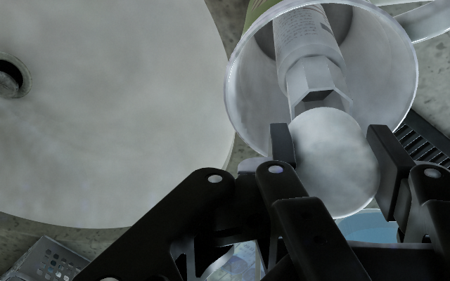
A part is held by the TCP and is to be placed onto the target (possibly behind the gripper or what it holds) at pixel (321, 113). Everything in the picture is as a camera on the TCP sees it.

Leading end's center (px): (321,143)
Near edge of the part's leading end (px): (311,107)
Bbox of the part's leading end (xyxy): [281, 106, 361, 177]
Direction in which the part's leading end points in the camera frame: [0.07, -0.40, 0.91]
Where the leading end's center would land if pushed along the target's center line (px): (316,124)
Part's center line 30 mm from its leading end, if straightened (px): (332,190)
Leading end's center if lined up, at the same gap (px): (326,131)
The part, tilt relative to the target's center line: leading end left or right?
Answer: Left
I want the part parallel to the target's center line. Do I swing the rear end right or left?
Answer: Left
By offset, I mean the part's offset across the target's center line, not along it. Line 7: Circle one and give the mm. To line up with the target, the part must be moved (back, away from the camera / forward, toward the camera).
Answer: Forward, toward the camera, 5.3 mm
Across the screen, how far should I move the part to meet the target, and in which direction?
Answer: 3.3 mm to the right
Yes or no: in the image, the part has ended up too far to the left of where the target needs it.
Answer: Yes
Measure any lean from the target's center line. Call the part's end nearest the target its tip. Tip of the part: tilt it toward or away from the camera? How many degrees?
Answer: Toward, 12°
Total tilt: 12 degrees
